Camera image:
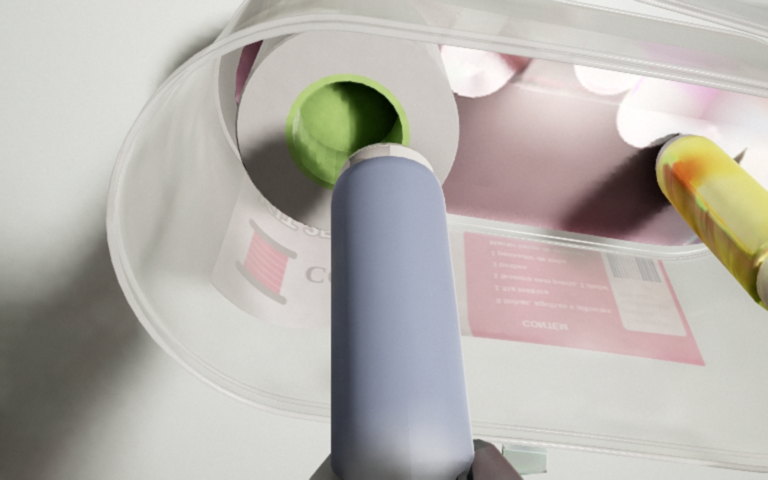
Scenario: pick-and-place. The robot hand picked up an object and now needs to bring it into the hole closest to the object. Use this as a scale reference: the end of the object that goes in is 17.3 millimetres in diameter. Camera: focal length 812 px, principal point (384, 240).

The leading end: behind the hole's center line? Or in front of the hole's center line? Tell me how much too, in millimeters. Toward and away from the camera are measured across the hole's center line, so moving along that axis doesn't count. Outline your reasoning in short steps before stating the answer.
Leading end at (386, 176), hole at (347, 135)
Gap along the axis ≈ 25.4 mm
Pushed straight in, it lands at (382, 120)
Its miss has a component of 15.2 px toward the viewer
Scale that way ≈ 5.23 px/mm
Offset = 15.2 / 5.23 = 2.9 mm
=> 2.9 mm in front
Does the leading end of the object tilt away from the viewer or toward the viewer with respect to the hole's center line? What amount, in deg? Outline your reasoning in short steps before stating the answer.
If it were straight, the object would be seen about 24° from end-on
It's seen about 45° from end-on
Its back end leans 45 - 24 = 21° away from the viewer, so its leading end points toward the viewer
=> 21° toward
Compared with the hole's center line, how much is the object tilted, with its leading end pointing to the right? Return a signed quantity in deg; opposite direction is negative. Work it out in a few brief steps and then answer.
Leading end at (386, 176)
30 mm back along its center line: (400, 341)
If it were straight, that would be at (392, 277)
The difference has a component of 9.5 px to the right
At about 8.03 px/mm, that's 9.5 / 8.03 = 1.2 mm
Its back end leans asin(1.2 / 30) = 2° that way, so its leading end points to the left
=> -2
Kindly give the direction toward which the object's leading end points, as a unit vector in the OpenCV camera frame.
[-0.06, -0.76, 0.65]
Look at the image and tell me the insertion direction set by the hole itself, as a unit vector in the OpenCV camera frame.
[-0.02, -0.47, 0.88]
